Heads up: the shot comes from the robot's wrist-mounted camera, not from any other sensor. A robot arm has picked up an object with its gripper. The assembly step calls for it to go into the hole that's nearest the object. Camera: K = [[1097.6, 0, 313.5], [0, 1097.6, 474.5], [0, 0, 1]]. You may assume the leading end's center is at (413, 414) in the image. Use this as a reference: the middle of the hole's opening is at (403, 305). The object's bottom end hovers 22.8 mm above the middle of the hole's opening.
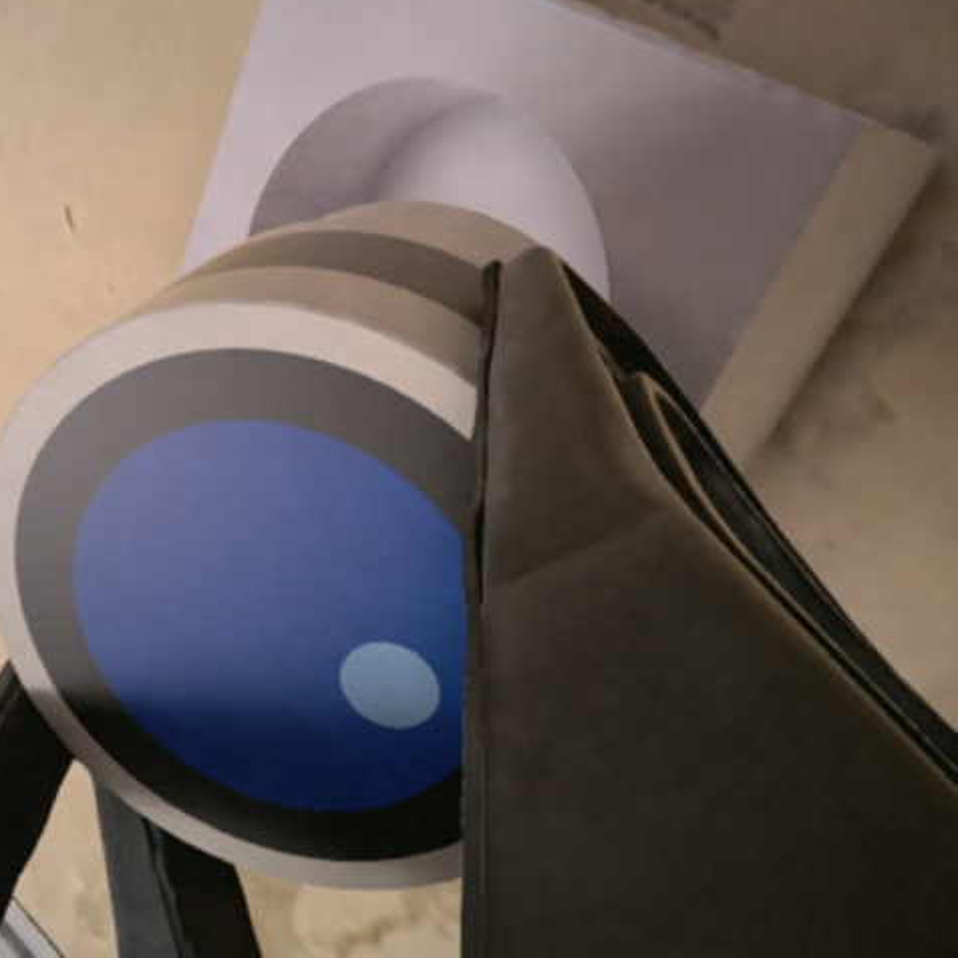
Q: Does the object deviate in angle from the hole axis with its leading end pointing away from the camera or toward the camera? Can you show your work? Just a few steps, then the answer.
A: Leading end at (413, 414)
30 mm back along its center line: (336, 535)
If it were straight, that would be at (239, 455)
The difference has a component of 66.0 px toward the camera
At about 8.18 px/mm, that's 66.0 / 8.18 = 8.1 mm
Its tail end leans asin(8.1 / 30) = 16° that way, so its leading end points away from the camera
Answer: Away
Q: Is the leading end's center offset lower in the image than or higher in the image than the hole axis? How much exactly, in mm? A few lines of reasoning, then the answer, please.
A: Leading end at (413, 414), hole at (403, 305)
Gap along the axis ≈ 22.8 mm
Pushed straight in, it lands at (507, 391)
Its miss has a component of 101.7 px down in the image
Scale that way ≈ 7.46 px/mm
Offset = 101.7 / 7.46 = 13.6 mm
Answer: Lower, 13.6 mm
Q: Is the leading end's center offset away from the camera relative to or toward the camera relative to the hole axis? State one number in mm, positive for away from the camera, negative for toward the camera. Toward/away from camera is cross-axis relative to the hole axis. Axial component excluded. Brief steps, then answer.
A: Leading end at (413, 414), hole at (403, 305)
Gap along the axis ≈ 22.8 mm
Pushed straight in, it lands at (507, 391)
Its miss has a component of 91.0 px toward the camera
Scale that way ≈ 6.43 px/mm
Offset = 91.0 / 6.43 = 14.2 mm
Answer: -14.2
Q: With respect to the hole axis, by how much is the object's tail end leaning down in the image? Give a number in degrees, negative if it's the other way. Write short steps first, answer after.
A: Leading end at (413, 414)
30 mm back along its center line: (336, 535)
If it were straight, that would be at (239, 455)
The difference has a component of 90.7 px down in the image
At about 10.7 px/mm, that's 90.7 / 10.7 = 8.5 mm
Its tail end leans asin(8.5 / 30) = 16° that way, so its leading end points up in the image
Answer: 16
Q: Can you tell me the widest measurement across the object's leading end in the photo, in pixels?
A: 427 px
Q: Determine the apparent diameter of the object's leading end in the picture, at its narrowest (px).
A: 386 px
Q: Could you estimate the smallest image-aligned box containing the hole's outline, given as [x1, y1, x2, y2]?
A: [242, 77, 608, 517]
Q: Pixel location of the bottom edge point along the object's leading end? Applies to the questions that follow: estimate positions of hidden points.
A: (457, 597)
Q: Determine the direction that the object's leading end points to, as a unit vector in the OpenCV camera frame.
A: [0.31, -0.42, 0.85]
